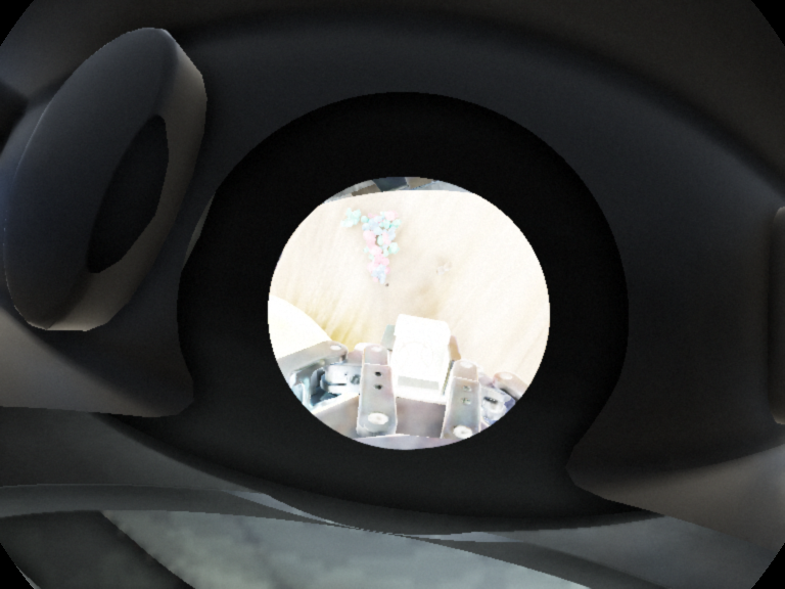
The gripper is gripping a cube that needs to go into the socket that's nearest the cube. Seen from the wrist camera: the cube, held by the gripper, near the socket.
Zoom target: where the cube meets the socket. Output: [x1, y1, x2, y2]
[350, 310, 480, 440]
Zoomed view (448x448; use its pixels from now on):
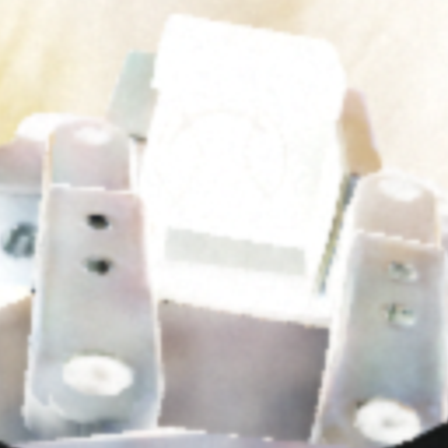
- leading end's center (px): (221, 206)
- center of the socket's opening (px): (243, 239)
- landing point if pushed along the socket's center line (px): (217, 248)
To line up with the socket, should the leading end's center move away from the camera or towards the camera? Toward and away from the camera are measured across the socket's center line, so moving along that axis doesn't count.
away
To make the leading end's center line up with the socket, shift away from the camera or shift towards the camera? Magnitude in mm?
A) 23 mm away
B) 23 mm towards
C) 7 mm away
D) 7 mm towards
C
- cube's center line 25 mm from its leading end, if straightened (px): (236, 67)
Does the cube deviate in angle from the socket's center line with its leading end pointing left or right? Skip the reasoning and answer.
left
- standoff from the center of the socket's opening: 8 mm
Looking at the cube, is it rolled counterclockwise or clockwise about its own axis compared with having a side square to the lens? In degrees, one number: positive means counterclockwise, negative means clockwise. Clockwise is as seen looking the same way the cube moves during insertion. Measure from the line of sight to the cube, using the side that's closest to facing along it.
3
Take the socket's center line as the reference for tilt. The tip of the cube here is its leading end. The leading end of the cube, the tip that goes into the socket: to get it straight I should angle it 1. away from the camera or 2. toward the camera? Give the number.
2
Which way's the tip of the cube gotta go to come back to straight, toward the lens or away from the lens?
Toward
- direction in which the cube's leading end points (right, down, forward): [-0.16, 0.98, 0.12]
